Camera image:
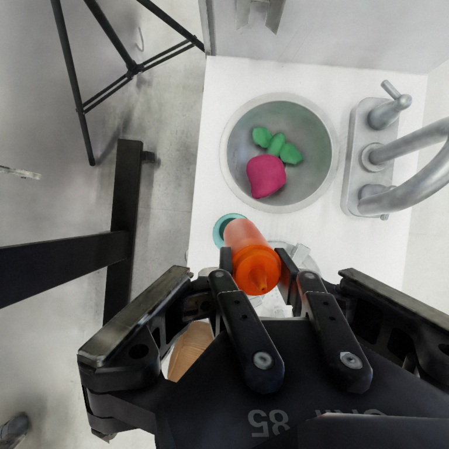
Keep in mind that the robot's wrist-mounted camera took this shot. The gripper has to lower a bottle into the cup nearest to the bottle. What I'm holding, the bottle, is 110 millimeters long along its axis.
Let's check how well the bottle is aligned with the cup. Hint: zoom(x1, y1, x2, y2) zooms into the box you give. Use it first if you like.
zoom(190, 210, 300, 320)
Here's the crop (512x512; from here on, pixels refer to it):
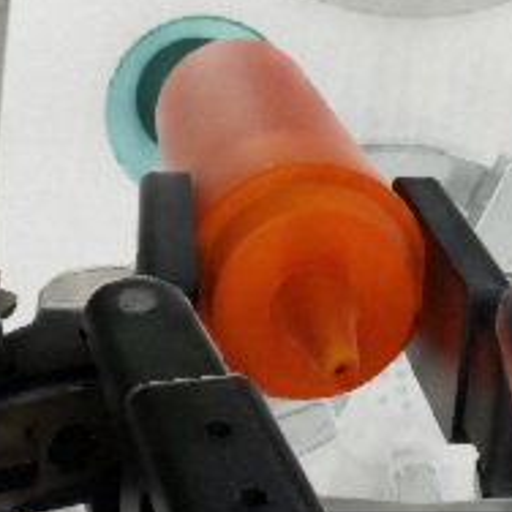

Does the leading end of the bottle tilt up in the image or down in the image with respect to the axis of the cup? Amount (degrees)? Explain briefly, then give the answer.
Leading end at (235, 115)
50 mm back along its center line: (269, 198)
If it were straight, that would be at (251, 136)
The difference has a component of 62.4 px down in the image
At about 6.03 px/mm, that's 62.4 / 6.03 = 10.3 mm
Its tail end leans asin(10.3 / 50) = 12° that way, so its leading end points up in the image
So: Up, 12 degrees

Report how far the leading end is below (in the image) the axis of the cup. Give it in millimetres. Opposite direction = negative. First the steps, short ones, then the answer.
Leading end at (235, 115), cup at (202, 113)
Gap along the axis ≈ 32.2 mm
Pushed straight in, it lands at (228, 105)
Its miss has a component of 8.1 px up in the image
Scale that way ≈ 4.18 px/mm
Offset = 8.1 / 4.18 = 1.9 mm
So: -1.9

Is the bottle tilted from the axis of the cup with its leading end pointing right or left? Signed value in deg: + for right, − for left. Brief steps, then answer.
Leading end at (235, 115)
50 mm back along its center line: (269, 198)
If it were straight, that would be at (251, 136)
The difference has a component of 18.8 px right
At about 6.06 px/mm, that's 18.8 / 6.06 = 3.1 mm
Its tail end leans asin(3.1 / 50) = 4° that way, so its leading end points left
So: -4
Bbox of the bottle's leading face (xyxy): [155, 36, 315, 191]
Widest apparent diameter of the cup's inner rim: 188 px
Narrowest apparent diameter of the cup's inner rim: 186 px
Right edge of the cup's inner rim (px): (297, 113)
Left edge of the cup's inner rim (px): (108, 113)
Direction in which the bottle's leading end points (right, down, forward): [-0.05, -0.23, 0.97]
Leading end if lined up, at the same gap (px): (206, 124)
